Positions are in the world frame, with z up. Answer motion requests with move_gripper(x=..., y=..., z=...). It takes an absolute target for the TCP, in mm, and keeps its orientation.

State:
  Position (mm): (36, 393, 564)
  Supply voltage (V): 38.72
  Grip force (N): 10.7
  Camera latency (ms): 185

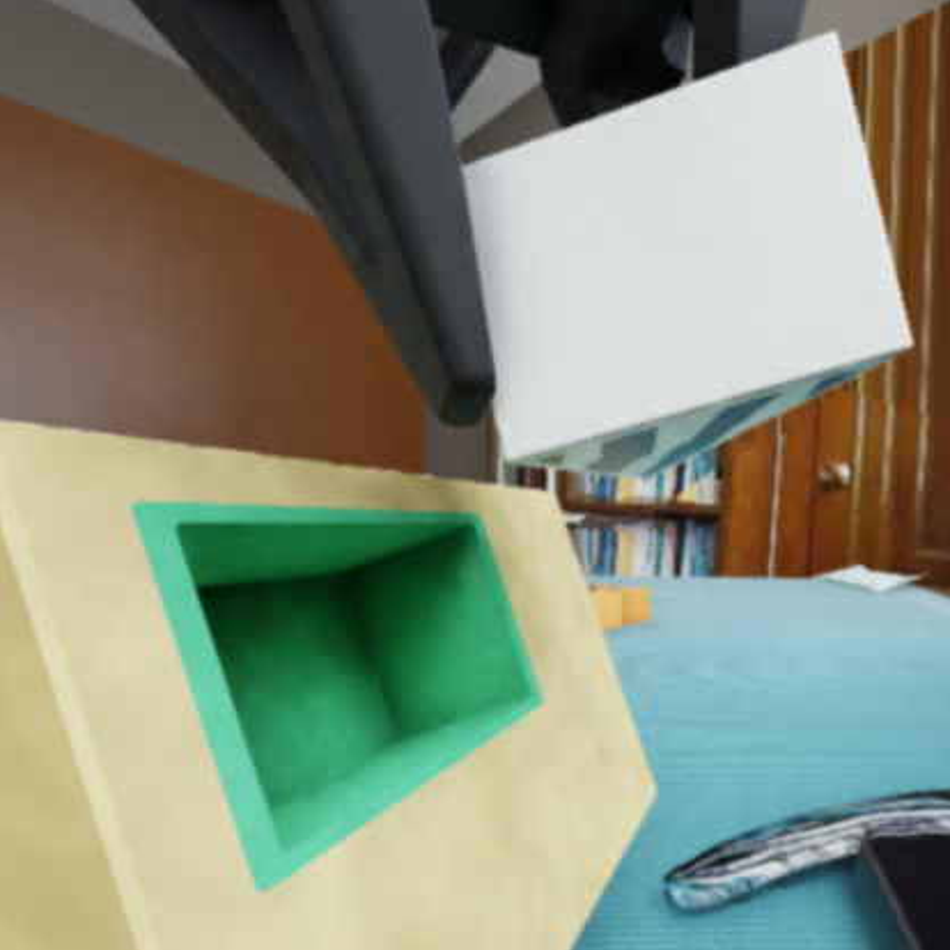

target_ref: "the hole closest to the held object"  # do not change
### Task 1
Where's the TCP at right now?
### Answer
(36, 393, 564)
